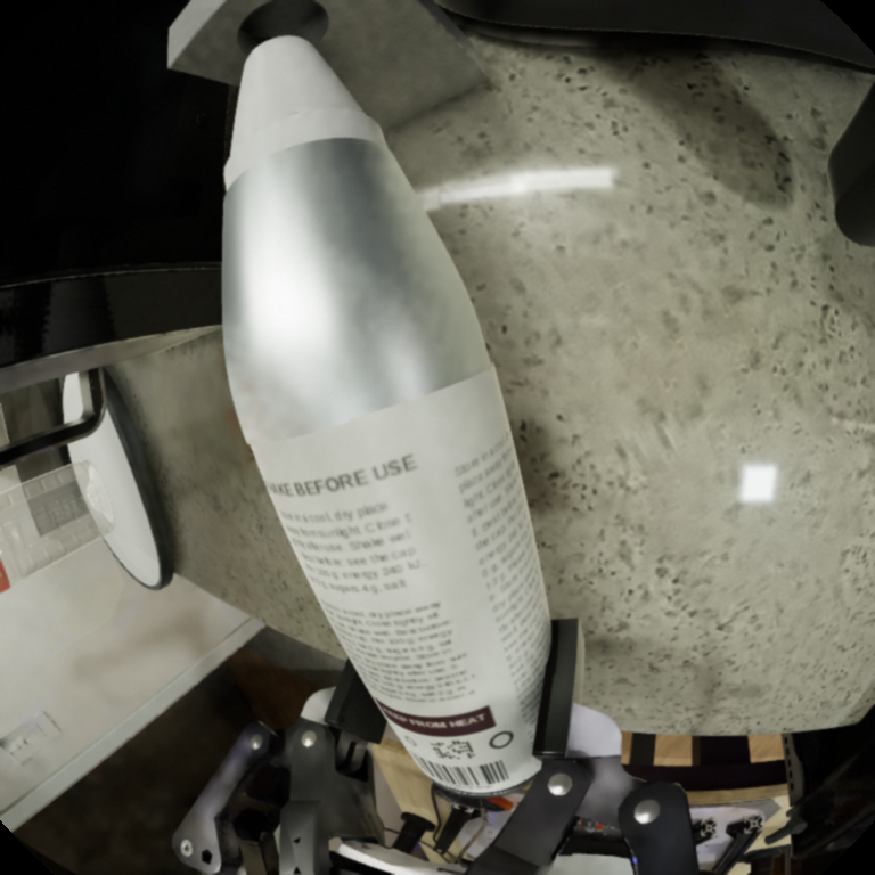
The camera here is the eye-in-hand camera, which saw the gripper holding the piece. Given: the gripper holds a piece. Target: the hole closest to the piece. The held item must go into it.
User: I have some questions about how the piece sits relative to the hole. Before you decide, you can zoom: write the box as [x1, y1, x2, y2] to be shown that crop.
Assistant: [150, 0, 510, 360]
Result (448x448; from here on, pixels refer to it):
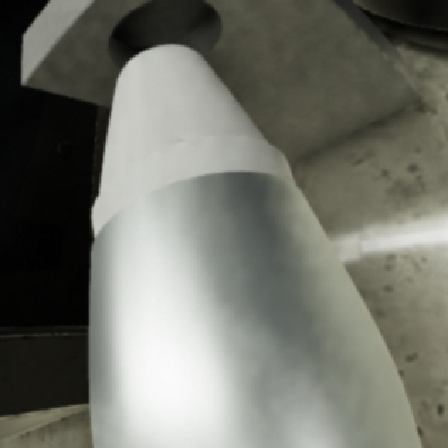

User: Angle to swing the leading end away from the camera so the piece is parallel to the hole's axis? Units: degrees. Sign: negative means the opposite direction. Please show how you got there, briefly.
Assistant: If it were straight, the piece would be seen about 42° from end-on
It's seen about 45° from end-on
Its back end leans 45 - 42 = 3° away from the camera, so its leading end points towards the camera
Final answer: +3

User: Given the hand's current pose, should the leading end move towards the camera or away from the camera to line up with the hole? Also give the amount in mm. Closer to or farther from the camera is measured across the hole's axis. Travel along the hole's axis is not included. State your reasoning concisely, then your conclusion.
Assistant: Leading end at (159,68), hole at (165,38)
Gap along the axis ≈ 6.6 mm
Pushed straight in, it lands at (156,50)
Its miss has a component of 9.9 px away from the camera
Scale that way ≈ 3.12 px/mm
Offset = 9.9 / 3.12 = 3.2 mm
Final answer: towards, 3.2 mm

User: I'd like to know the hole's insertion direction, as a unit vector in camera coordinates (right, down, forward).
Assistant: [-0.28, -0.94, -0.18]

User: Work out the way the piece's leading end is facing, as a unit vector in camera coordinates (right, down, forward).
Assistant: [-0.27, -0.93, -0.23]
